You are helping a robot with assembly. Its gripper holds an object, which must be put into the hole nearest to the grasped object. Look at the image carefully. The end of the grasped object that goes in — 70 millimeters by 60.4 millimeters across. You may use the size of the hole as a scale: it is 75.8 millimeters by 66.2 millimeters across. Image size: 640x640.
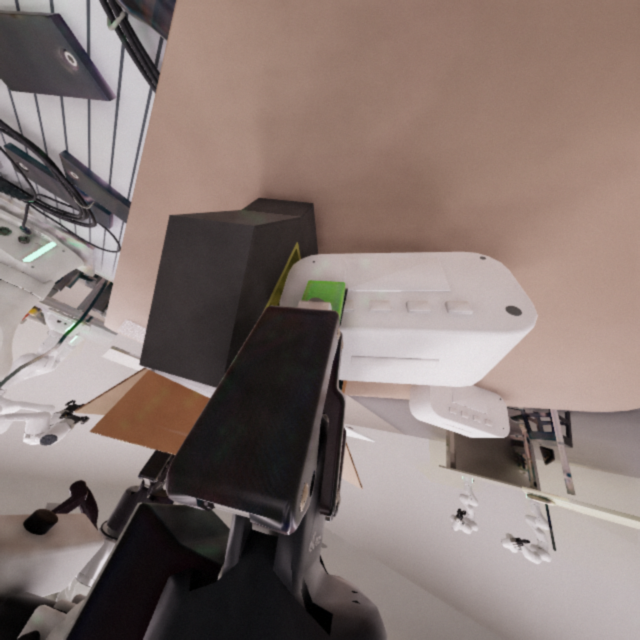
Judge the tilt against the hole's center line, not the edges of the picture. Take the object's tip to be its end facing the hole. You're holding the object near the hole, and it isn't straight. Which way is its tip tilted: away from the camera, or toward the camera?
toward
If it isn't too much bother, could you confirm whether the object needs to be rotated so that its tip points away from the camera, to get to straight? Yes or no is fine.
Yes
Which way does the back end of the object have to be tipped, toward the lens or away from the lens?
Toward the lens
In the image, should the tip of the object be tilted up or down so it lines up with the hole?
up
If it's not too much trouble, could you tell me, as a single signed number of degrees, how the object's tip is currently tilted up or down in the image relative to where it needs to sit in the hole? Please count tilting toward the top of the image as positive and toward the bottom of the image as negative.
-10°
